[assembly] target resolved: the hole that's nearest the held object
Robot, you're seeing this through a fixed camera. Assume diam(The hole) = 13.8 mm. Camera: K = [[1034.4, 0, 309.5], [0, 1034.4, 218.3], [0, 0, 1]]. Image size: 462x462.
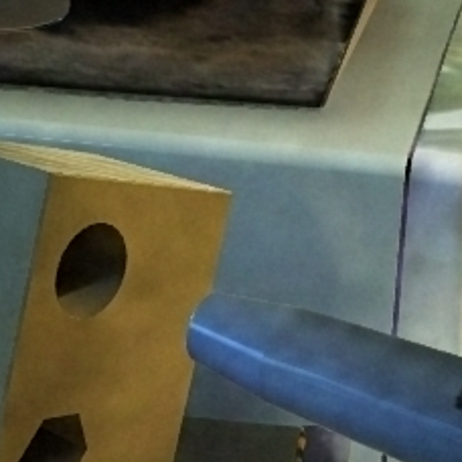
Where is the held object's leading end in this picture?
(206, 326)
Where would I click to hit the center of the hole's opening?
(92, 271)
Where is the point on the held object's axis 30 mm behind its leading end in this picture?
(420, 405)
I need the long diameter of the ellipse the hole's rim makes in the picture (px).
100 px
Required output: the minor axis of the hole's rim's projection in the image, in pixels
65 px
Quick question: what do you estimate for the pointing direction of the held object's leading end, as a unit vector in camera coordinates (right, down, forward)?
[-0.86, -0.26, 0.45]
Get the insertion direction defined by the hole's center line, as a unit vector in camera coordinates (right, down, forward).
[-0.83, -0.23, 0.50]
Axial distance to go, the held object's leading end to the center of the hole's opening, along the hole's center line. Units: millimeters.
21.7 mm
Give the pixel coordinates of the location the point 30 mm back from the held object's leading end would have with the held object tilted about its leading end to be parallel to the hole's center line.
(415, 402)
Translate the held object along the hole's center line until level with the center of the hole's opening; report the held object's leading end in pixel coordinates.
(83, 281)
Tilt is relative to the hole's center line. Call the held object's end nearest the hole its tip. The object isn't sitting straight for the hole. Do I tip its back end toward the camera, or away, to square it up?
Toward
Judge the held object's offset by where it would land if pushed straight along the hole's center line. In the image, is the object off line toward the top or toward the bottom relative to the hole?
Toward the bottom
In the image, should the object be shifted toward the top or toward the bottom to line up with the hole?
Toward the top
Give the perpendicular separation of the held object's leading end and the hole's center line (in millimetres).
2.0 mm
